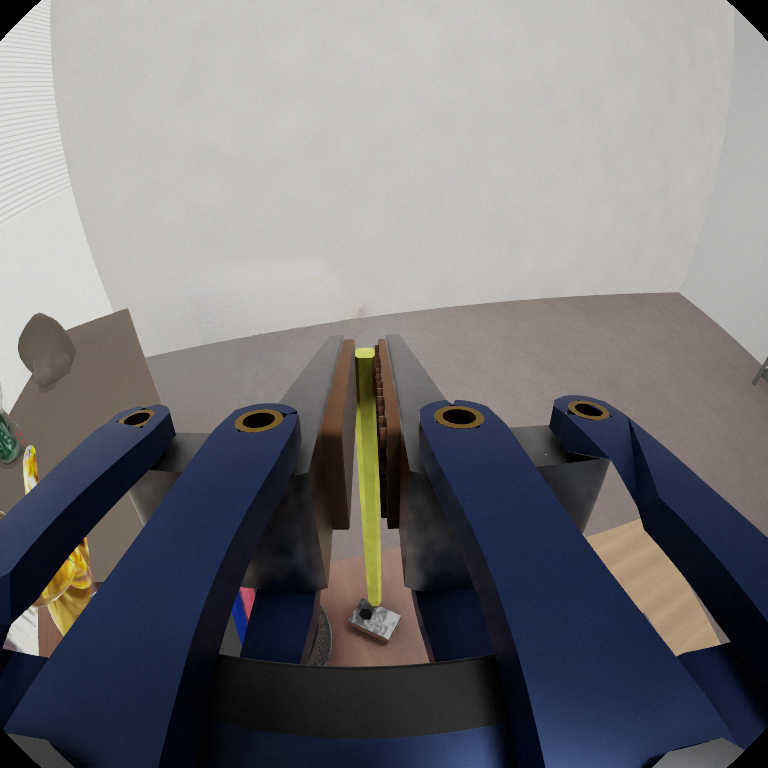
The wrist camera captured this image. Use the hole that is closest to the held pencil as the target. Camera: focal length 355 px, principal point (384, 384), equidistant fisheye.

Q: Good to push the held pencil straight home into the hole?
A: Not yet. Tilt the held pencil's upper end 12° down in the image, pivoting on its leading end. Move the held pencil 6 mm left and 3 mm down in the image. Then push it straight in.
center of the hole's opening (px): (365, 614)
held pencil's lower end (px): (375, 608)
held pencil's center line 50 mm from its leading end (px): (373, 570)
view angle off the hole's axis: 11°
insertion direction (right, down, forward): [0.00, 0.74, 0.68]
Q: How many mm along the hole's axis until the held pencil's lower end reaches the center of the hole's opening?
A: Can't tell exactly when looking along the axis: about 0 to 23 mm. A look from the side would help.
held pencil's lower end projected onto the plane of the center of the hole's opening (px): (375, 610)
